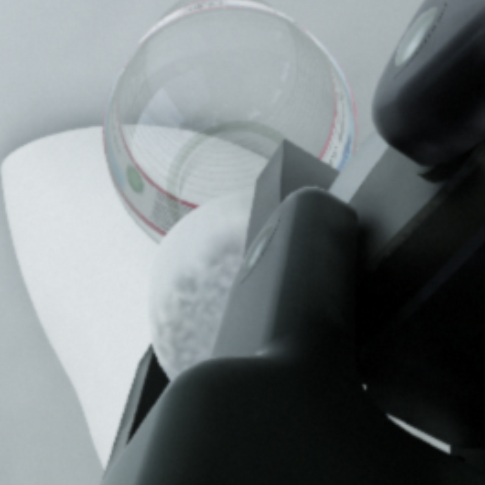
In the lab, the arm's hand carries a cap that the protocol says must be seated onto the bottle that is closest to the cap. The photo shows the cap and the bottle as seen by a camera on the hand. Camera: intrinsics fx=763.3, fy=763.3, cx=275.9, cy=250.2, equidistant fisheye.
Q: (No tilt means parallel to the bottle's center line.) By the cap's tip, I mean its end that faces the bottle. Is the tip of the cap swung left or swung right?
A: It's swung left.

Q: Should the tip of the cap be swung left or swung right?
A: It should be swung right.

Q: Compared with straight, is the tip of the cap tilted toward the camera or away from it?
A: The tip is tilted 7° toward the camera.

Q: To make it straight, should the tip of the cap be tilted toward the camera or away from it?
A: The tip should be tilted 7° away from the camera.

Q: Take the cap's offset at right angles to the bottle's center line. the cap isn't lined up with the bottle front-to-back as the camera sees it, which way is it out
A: forward, toward the camera

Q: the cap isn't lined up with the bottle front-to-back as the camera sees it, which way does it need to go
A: back, away from the camera
